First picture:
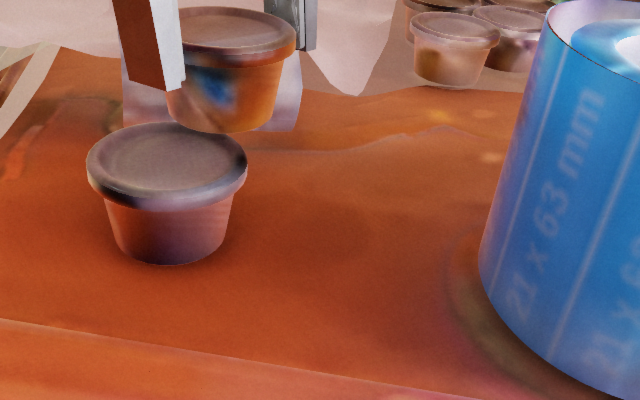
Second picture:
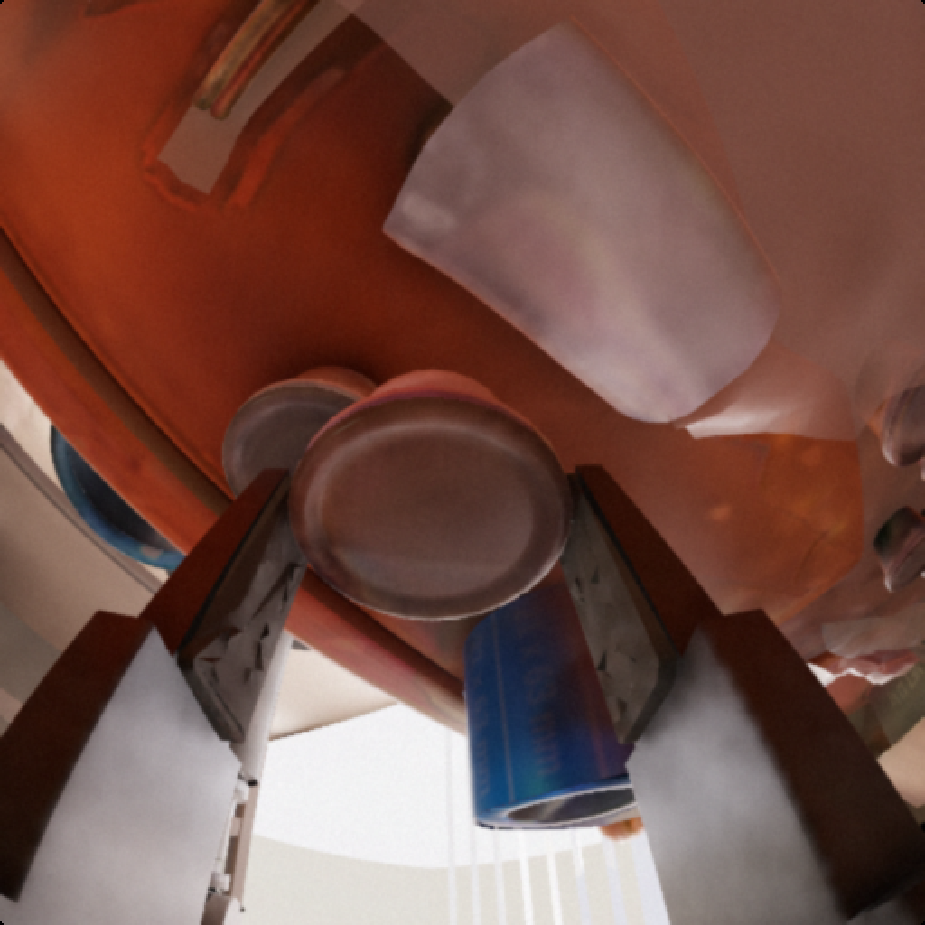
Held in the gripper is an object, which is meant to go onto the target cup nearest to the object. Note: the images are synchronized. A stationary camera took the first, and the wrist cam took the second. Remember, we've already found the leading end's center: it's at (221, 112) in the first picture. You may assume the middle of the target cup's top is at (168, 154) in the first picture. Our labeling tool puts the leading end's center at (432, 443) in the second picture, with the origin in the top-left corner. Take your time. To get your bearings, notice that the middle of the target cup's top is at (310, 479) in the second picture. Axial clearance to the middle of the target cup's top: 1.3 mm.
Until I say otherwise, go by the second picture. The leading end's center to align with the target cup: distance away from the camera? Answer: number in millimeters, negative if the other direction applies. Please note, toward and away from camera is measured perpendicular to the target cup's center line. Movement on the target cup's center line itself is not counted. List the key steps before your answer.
The second picture: leading end at (432, 443), target cup at (310, 479)
The first picture: leading end at (221, 112), target cup at (168, 154)
Let g be the gap along the axis, d the offset away from the second picture's camera, and s the offset to the right in the second picture
s ≈ 21.7 mm
In the second picture it looks -14.8 mm out along the axis: 0.63 g + 0.76 d - 0.14 s = -14.8
In the first picture it looks 11.9 mm out along the axis: 0.88 g - 0.45 d + 0.15 s = 11.9
Solving: g = 1.3 mm, d = -16.6 mm
Answer: 16.6
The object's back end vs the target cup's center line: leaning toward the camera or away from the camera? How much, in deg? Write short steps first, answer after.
If it were straight, the object would be seen about 31° from end-on
It's seen about 30° from end-on
Its back end leans 31 - 30 = 1° toward the camera, so its leading end points away from the camera
Answer: toward, 1°
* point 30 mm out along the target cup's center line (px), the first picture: (165, 42)
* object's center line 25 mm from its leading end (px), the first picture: (221, 28)
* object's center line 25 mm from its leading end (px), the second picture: (429, 531)
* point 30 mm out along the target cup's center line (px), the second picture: (269, 590)
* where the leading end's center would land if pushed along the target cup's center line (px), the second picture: (432, 439)
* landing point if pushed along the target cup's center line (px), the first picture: (220, 116)
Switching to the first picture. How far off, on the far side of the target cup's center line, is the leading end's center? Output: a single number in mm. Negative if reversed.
23.2
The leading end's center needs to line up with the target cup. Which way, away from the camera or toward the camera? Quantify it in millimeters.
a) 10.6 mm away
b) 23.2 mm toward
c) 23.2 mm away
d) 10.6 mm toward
b
